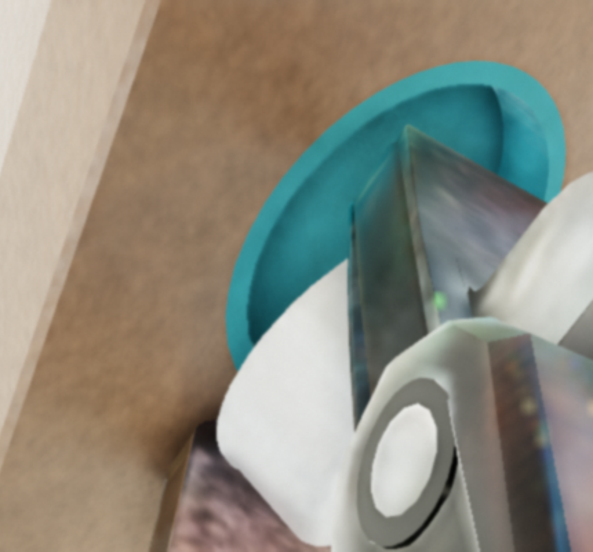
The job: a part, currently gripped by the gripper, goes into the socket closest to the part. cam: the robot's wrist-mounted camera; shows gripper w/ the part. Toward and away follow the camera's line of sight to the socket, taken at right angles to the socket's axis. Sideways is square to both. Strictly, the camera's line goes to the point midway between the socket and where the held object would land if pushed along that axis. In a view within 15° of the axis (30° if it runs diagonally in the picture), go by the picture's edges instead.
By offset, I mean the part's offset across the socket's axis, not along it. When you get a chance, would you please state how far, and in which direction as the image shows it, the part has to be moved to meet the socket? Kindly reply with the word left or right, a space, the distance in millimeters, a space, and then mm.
right 9.1 mm
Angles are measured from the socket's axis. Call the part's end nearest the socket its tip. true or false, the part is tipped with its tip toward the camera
true
